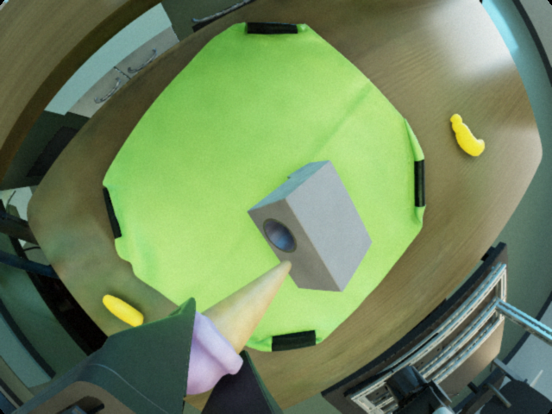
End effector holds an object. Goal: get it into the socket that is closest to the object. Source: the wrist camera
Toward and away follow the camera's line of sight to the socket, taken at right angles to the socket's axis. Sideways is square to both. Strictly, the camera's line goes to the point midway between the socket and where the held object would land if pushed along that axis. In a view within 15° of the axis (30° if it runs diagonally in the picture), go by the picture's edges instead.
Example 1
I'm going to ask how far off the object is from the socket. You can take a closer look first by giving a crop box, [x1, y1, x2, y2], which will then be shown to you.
[120, 180, 340, 400]
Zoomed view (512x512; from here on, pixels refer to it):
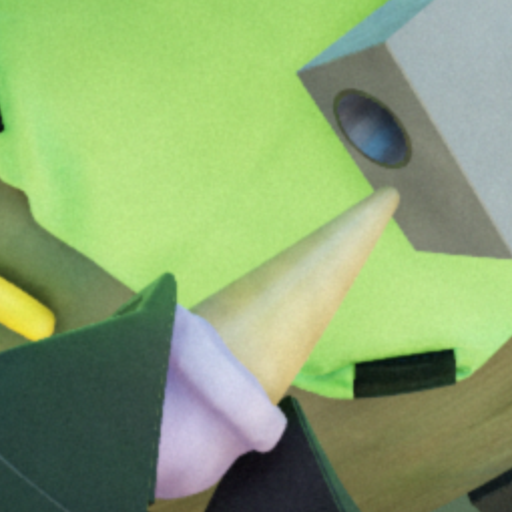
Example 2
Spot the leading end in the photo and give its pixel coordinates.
[394, 189]
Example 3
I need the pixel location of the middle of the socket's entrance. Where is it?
[371, 130]
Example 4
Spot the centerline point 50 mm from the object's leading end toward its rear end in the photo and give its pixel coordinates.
[248, 338]
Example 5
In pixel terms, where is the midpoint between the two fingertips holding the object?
[217, 358]
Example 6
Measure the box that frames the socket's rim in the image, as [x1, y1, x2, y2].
[337, 94, 406, 163]
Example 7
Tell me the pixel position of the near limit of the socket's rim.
[386, 111]
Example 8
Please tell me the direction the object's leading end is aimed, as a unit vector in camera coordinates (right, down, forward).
[0.65, -0.57, 0.51]
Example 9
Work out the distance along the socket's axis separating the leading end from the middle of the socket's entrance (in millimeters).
9.2 mm
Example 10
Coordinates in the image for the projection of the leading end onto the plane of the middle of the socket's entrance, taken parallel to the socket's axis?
[416, 166]
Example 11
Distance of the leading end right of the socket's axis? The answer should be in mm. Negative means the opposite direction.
14.8
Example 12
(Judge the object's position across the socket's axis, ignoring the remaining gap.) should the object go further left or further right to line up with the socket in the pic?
further left
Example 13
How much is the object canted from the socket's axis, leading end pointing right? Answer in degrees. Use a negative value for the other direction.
0
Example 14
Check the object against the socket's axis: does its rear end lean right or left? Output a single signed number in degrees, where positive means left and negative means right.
0
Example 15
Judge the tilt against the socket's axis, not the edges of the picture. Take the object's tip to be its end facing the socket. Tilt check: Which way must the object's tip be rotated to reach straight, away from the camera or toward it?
The tip must be rotated 6° away from the camera.
